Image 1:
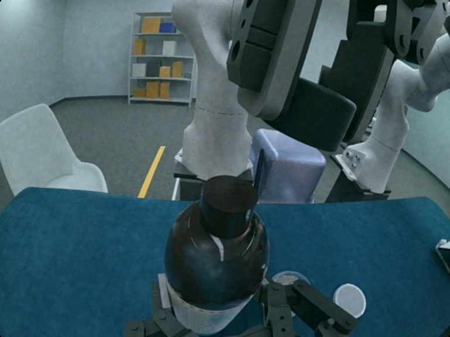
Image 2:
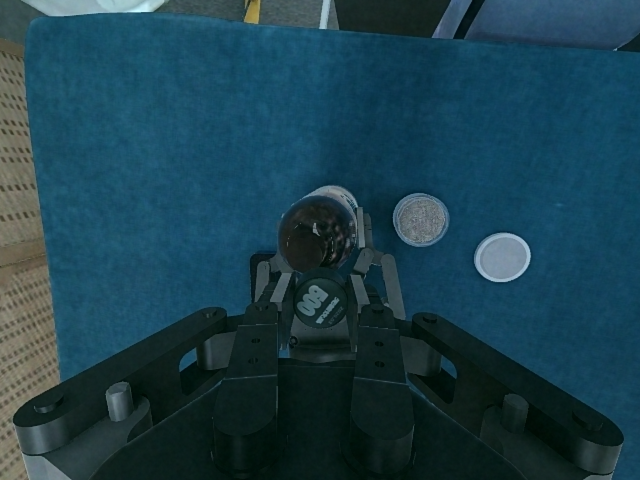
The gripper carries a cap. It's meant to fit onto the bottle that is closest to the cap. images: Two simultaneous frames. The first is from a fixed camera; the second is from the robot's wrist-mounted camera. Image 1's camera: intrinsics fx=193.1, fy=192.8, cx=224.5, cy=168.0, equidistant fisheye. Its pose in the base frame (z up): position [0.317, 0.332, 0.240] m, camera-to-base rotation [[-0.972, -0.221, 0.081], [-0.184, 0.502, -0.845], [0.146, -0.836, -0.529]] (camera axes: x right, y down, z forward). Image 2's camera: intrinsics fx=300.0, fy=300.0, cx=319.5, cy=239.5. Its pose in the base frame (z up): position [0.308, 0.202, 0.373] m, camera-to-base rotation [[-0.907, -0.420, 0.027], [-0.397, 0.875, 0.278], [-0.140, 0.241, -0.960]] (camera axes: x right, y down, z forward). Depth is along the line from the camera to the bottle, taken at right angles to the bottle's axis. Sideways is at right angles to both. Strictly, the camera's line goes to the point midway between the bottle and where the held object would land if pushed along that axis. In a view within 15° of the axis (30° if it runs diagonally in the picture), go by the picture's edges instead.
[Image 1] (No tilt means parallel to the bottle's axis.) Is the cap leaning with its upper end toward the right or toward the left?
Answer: Its upper end is leaning toward the right.

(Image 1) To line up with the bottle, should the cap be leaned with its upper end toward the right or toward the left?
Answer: Its upper end should be leaned toward the left.

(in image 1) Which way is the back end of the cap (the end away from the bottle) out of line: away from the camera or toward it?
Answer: Away from the camera

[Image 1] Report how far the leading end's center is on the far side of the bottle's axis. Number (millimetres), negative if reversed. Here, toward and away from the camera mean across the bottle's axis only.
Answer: -0.6

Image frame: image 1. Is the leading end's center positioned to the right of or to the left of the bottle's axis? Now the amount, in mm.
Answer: 18.4 mm right
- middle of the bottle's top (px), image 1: (230, 191)
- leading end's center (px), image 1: (299, 130)
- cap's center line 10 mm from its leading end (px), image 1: (310, 102)
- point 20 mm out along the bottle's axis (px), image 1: (239, 148)
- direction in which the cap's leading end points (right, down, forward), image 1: [-0.26, 0.83, 0.50]
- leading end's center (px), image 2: (320, 291)
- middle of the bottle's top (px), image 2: (304, 255)
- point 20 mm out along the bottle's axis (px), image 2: (297, 265)
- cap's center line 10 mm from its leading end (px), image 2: (320, 299)
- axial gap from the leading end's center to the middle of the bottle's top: 32.7 mm
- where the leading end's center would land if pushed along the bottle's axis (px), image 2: (327, 270)
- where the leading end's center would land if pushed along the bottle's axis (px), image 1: (272, 205)
